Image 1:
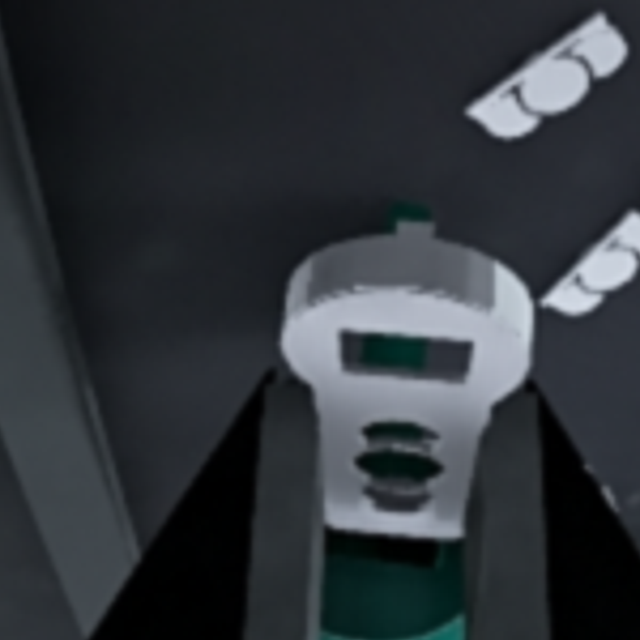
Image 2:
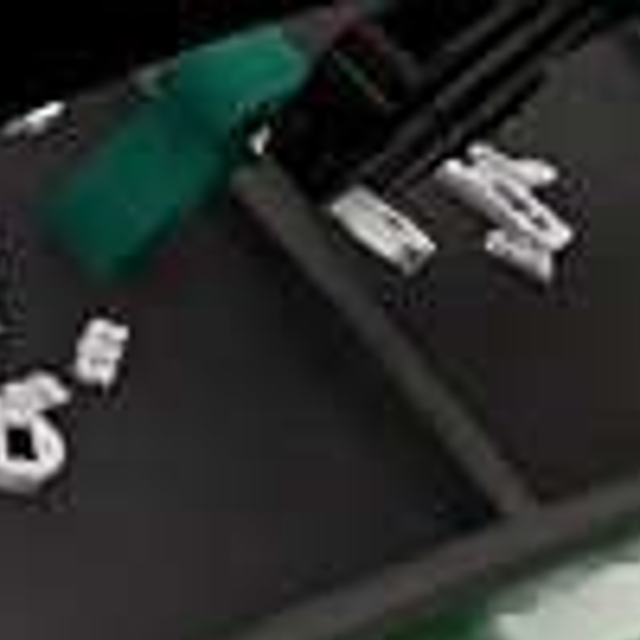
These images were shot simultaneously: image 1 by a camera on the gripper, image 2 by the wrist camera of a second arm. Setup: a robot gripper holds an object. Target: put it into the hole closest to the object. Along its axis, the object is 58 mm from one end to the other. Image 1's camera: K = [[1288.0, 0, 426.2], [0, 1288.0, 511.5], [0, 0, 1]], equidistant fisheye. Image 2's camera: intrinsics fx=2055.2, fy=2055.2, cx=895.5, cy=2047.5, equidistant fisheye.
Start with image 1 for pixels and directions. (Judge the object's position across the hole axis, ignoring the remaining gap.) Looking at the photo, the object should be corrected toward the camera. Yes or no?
Yes
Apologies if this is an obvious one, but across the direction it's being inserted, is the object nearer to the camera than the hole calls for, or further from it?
further
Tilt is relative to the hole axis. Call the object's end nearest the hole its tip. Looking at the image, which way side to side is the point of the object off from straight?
Right
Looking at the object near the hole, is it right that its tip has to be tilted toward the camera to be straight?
Yes
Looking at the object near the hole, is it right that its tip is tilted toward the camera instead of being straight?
No
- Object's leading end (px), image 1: (397, 507)
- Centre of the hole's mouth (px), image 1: (373, 532)
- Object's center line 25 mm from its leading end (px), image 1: (402, 420)
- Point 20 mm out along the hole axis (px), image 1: (390, 445)
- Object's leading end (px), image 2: (270, 141)
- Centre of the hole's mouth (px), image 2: (273, 128)
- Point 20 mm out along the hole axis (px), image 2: (311, 176)
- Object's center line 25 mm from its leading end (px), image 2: (333, 191)
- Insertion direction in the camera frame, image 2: [-0.52, -0.74, -0.43]
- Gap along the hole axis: 4.0 mm
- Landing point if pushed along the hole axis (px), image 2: (262, 131)
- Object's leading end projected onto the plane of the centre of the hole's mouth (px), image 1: (394, 523)
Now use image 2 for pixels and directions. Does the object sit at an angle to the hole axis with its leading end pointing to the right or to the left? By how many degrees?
11° left
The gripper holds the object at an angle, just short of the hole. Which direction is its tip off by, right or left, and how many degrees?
Left, 11 degrees
